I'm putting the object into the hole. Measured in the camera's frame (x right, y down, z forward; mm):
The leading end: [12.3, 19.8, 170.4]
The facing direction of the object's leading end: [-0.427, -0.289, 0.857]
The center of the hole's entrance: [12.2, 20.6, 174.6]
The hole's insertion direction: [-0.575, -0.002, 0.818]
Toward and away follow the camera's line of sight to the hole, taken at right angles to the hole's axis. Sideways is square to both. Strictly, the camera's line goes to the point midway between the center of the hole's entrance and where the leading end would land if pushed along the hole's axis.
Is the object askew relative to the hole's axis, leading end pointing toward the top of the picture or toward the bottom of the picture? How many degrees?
up, 17.9°
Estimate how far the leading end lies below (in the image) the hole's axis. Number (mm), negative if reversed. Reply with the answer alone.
-0.4
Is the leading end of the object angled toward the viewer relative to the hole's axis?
no
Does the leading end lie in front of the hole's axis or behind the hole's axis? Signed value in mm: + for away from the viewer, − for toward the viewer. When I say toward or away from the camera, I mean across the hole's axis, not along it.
-2.4
